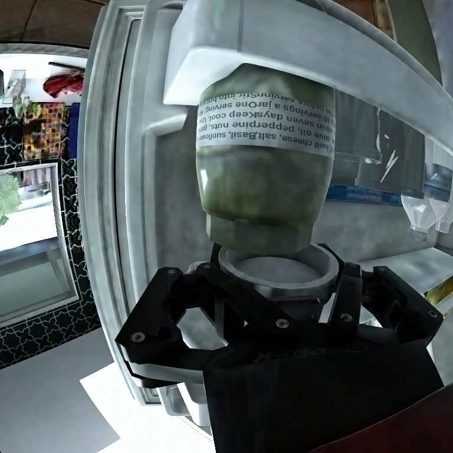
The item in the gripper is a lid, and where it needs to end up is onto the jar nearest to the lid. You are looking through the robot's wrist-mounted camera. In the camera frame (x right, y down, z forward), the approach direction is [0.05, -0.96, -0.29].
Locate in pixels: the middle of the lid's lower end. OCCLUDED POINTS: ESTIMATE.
(279, 254)
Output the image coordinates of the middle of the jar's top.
(258, 234)
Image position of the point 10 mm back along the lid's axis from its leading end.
(277, 269)
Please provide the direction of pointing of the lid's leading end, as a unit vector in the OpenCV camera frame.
[0.03, -0.95, -0.30]
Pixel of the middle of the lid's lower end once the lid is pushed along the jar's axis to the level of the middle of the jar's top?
(281, 242)
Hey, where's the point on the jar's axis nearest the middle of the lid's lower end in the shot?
(257, 245)
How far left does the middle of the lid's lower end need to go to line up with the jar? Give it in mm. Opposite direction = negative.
14.9
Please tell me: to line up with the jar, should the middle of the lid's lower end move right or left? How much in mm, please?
Left, 14.9 mm
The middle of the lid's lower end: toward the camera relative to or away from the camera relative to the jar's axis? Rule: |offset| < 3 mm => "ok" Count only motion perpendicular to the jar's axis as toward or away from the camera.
Toward
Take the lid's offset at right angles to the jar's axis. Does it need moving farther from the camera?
Yes.
